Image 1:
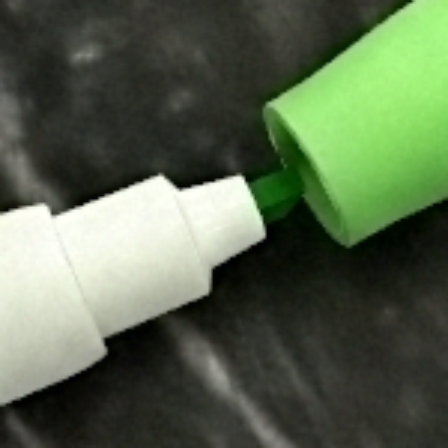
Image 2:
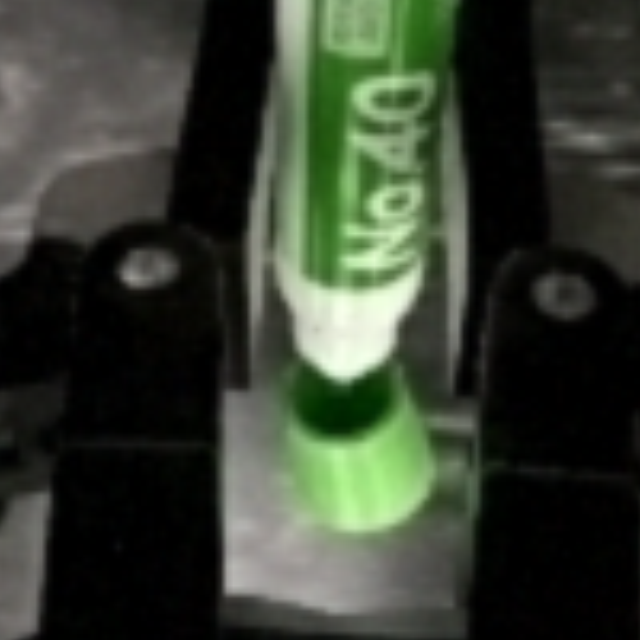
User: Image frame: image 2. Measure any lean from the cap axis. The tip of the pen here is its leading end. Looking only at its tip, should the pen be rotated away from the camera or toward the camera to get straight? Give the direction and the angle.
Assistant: Toward the camera, 2°
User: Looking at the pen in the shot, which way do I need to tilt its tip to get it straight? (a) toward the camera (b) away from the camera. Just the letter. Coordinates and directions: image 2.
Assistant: a
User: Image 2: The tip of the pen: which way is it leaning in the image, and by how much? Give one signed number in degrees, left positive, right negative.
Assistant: 8°
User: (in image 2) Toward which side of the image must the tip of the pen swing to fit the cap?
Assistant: Right
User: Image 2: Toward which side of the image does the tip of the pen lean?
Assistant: Left
